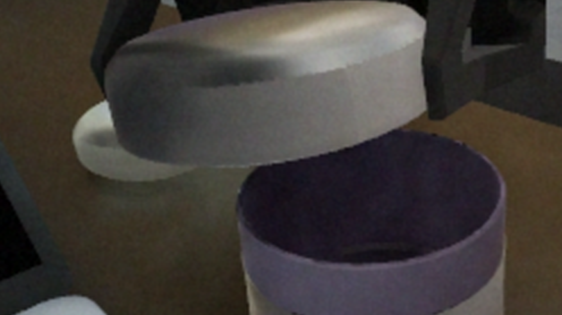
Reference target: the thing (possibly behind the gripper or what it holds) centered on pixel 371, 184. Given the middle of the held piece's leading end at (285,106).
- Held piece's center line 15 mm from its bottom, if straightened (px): (277,42)
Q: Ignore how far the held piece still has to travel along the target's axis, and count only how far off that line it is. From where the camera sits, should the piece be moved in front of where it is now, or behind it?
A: in front
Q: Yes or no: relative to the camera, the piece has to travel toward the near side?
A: Yes
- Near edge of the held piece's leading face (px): (277,169)
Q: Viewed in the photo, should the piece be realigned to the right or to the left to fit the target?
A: Right
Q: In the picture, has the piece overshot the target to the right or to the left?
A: It has overshot to the left.
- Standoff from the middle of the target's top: 19.2 mm
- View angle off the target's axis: 60°
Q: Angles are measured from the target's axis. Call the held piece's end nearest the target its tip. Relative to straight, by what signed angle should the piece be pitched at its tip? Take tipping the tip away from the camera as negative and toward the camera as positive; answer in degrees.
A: -5°
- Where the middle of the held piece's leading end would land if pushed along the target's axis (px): (294,179)
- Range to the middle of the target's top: 14.6 cm
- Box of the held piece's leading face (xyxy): [119, 63, 440, 173]
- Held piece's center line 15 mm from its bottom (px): (273,41)
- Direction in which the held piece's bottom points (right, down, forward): [0.09, 0.91, 0.40]
